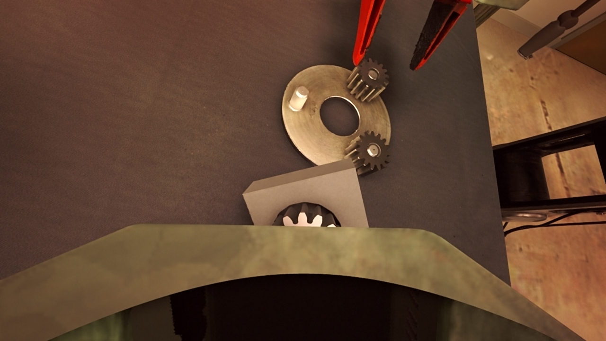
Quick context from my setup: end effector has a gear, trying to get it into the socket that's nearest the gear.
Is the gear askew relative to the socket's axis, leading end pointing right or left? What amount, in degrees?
0°

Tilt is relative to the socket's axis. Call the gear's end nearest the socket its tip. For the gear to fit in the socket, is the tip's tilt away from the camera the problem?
Yes

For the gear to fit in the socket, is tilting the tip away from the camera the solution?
No

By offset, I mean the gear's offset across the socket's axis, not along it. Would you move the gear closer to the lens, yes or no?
No
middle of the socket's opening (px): (306, 234)
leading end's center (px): (306, 238)
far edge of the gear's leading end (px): (301, 273)
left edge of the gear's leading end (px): (271, 233)
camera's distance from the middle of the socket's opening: 15.1 cm
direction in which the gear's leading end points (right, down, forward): [0.05, -0.02, 1.00]
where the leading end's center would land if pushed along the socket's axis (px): (307, 230)
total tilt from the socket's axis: 17°
